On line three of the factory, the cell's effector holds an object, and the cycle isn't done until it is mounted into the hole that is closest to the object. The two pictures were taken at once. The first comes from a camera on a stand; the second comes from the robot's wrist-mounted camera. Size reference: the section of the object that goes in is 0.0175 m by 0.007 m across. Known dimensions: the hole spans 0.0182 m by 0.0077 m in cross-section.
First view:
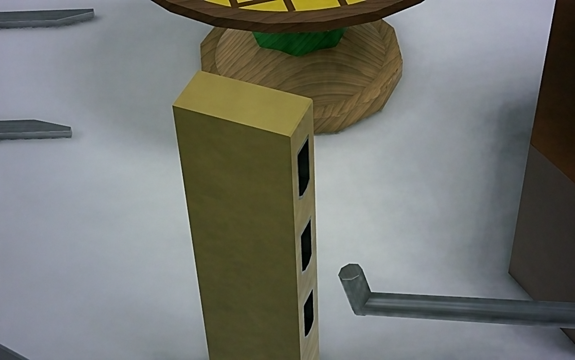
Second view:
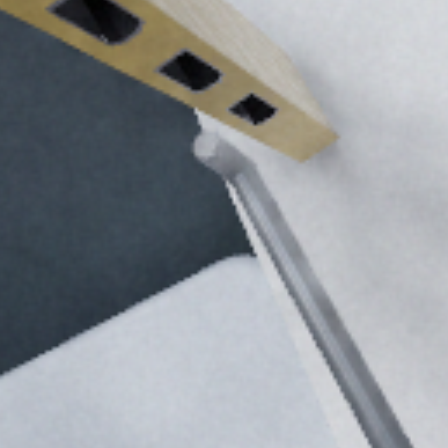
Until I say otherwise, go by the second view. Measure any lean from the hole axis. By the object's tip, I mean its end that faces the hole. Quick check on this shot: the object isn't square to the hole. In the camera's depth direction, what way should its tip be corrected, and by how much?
Toward the camera, 18°

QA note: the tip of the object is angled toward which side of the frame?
Right

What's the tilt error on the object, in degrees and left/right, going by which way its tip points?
2° right

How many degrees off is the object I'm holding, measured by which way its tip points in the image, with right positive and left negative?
2°

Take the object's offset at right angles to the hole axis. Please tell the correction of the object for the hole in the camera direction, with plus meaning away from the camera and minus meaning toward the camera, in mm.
-8.8 mm

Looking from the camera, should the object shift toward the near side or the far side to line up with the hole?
Near side

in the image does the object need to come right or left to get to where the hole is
right

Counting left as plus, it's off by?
3.5 mm
